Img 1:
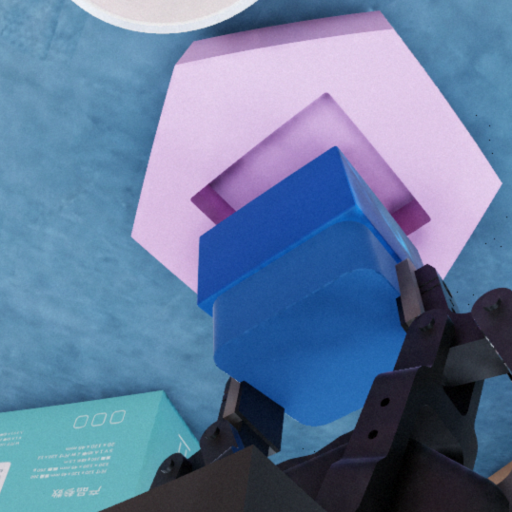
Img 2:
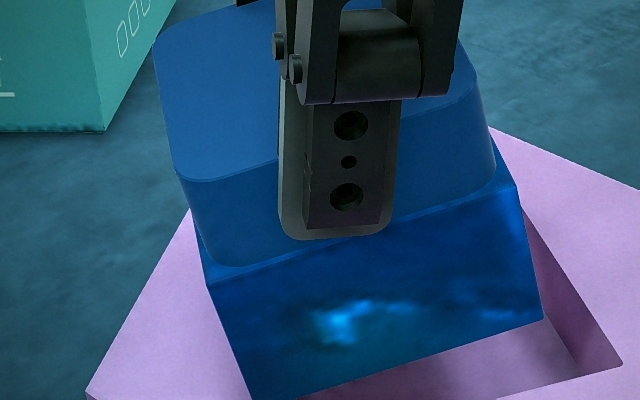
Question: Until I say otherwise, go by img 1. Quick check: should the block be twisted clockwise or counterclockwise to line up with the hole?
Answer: counterclockwise

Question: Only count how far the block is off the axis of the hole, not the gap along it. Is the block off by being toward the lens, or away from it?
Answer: Away from the lens, 12.2 mm.

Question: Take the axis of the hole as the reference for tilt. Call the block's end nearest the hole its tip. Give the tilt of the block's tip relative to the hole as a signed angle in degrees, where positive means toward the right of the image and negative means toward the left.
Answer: -6°

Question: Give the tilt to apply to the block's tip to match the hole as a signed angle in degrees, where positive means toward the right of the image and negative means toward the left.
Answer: +6°

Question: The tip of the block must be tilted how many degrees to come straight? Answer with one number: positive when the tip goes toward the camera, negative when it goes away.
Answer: -6°
